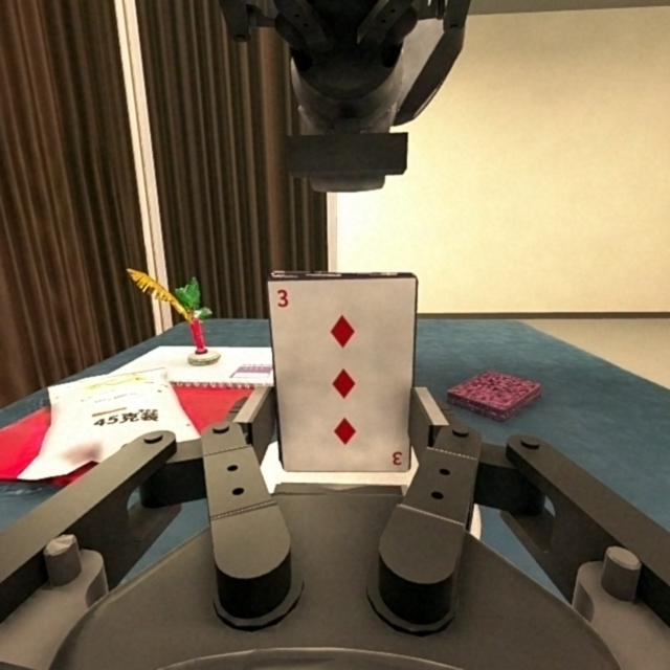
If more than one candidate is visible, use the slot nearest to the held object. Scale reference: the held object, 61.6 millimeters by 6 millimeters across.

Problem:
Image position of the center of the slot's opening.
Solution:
[345, 489]
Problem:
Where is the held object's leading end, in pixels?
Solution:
[344, 468]
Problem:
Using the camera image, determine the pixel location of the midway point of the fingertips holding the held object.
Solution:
[340, 409]
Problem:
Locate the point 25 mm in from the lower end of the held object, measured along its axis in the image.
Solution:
[343, 421]
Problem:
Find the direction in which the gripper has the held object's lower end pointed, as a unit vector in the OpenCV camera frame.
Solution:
[0.02, 0.96, 0.29]
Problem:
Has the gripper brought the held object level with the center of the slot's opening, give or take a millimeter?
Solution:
No
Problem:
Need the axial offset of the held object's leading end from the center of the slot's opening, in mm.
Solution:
14 mm
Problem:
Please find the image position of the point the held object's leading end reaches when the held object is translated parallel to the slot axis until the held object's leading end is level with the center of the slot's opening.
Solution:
[344, 494]
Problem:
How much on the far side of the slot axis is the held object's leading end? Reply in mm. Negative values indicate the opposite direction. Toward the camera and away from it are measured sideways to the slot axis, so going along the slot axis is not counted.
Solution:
-4
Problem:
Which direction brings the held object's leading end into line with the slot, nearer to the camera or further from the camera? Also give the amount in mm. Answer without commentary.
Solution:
Further, 4 mm
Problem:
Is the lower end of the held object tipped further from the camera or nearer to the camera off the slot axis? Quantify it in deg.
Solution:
Further, 3°
